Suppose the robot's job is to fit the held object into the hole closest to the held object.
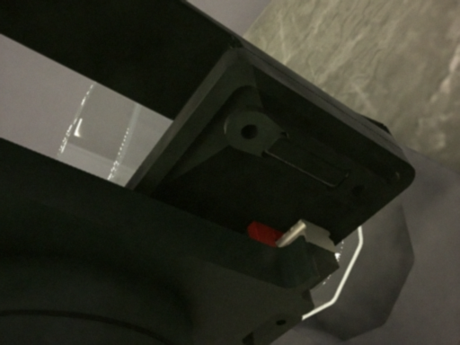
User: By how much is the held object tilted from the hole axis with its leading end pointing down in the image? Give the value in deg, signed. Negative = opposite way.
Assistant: 1

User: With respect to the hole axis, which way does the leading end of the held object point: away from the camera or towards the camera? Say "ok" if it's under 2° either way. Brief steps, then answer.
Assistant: If it were straight, the held object would be seen about 40° from end-on
It's seen about 50° from end-on
Its back end leans 50 - 40 = 10° away from the camera, so its leading end points towards the camera
=> Towards
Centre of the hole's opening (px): (328, 252)
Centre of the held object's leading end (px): (300, 241)
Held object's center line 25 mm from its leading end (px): (251, 222)
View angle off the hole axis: 36°

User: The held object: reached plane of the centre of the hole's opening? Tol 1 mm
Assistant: No
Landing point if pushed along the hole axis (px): (326, 251)
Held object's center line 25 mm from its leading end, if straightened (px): (257, 226)
